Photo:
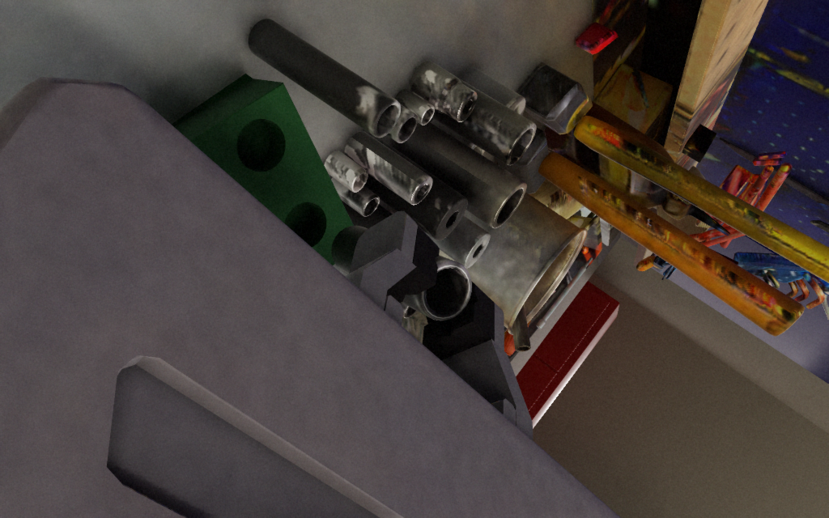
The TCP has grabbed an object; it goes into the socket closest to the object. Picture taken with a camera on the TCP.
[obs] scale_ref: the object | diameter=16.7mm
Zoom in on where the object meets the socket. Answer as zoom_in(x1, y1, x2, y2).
zoom_in(250, 150, 400, 300)
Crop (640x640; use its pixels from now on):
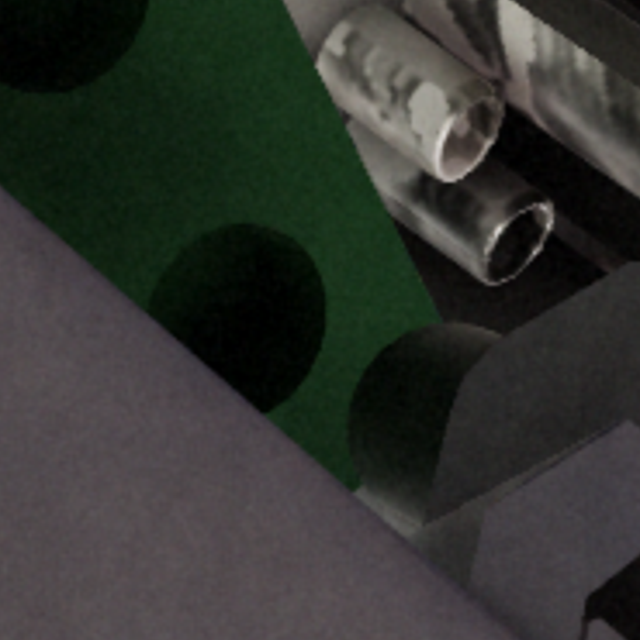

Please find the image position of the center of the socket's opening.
[237, 324]

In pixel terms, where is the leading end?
[437, 420]

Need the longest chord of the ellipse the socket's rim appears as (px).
208

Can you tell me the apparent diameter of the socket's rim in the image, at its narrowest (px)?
176

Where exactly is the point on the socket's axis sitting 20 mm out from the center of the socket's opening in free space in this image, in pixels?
[355, 376]

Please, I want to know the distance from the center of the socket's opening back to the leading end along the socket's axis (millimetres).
33

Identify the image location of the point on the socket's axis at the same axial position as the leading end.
[441, 414]

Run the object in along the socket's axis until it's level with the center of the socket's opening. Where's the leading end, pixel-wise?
[234, 330]

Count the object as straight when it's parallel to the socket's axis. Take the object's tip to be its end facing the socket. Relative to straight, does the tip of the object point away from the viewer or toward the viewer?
away

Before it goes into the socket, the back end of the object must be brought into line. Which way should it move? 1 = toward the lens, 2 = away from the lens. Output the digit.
2

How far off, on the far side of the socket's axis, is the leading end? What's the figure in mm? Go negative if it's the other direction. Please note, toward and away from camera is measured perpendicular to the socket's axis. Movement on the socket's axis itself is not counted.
0

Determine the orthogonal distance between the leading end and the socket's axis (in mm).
1

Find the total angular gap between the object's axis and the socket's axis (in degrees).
11
